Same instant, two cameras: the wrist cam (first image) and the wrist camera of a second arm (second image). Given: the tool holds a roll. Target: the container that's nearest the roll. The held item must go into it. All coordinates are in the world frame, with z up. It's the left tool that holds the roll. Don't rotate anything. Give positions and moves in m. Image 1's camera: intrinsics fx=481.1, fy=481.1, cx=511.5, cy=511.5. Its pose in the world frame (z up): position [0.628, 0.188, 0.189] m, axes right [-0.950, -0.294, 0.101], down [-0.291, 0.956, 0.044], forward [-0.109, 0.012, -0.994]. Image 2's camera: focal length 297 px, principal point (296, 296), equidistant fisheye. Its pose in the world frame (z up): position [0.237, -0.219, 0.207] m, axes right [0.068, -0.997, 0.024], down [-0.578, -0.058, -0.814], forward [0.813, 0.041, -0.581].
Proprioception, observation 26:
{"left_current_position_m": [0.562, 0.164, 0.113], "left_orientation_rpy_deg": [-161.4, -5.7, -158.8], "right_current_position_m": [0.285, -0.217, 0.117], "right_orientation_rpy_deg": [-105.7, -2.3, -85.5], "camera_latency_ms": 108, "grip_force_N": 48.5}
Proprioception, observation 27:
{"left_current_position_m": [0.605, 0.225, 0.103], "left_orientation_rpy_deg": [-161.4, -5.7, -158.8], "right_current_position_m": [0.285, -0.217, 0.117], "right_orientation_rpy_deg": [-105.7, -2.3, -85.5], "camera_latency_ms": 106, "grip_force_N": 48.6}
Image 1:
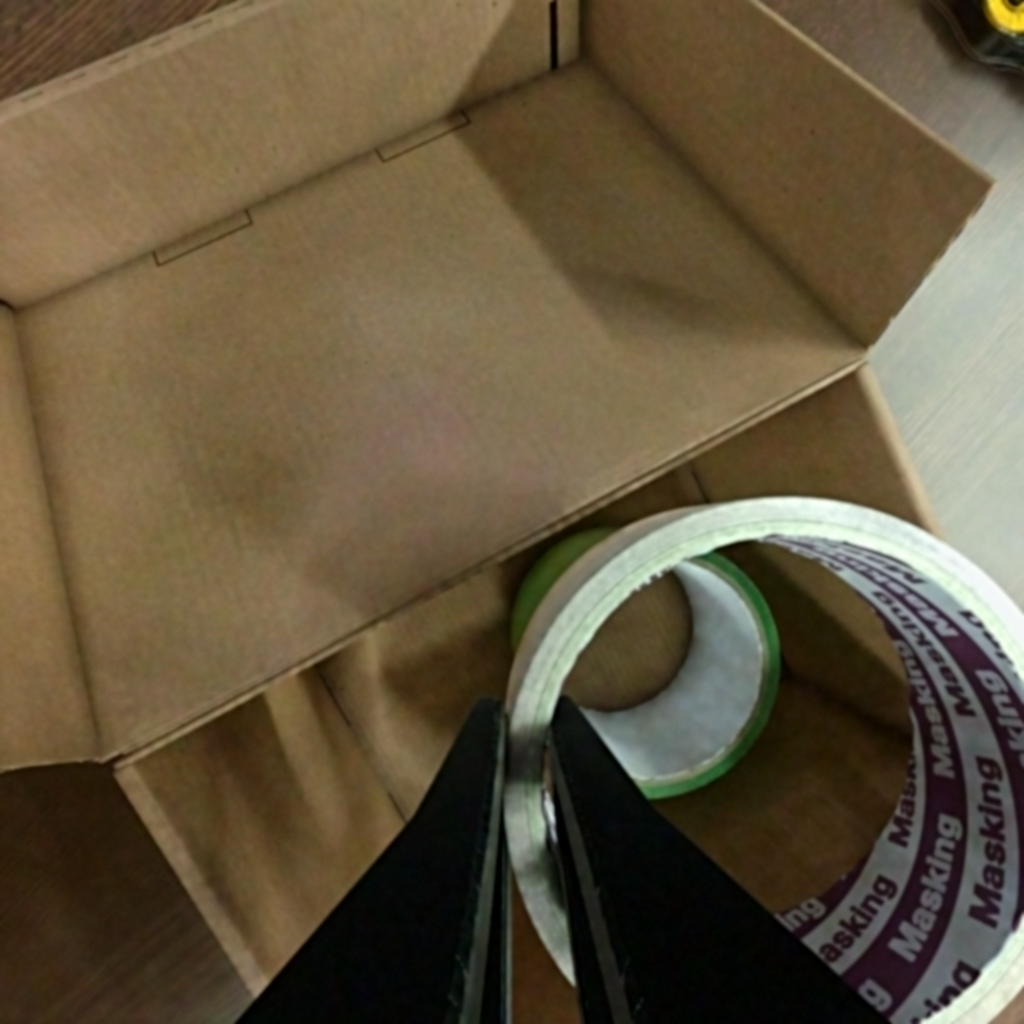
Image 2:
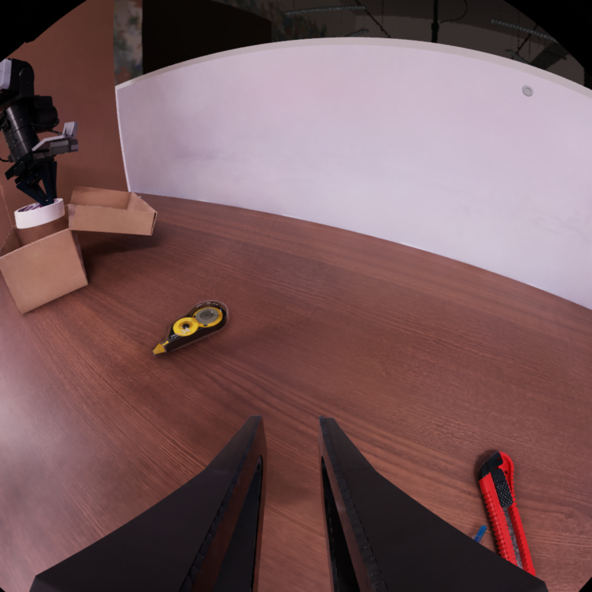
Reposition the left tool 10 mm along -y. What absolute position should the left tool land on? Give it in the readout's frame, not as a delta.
[0.605, 0.215, 0.103]

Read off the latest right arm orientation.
[-105.7, -2.3, -85.5]

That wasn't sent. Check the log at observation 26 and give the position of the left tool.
[0.562, 0.164, 0.113]
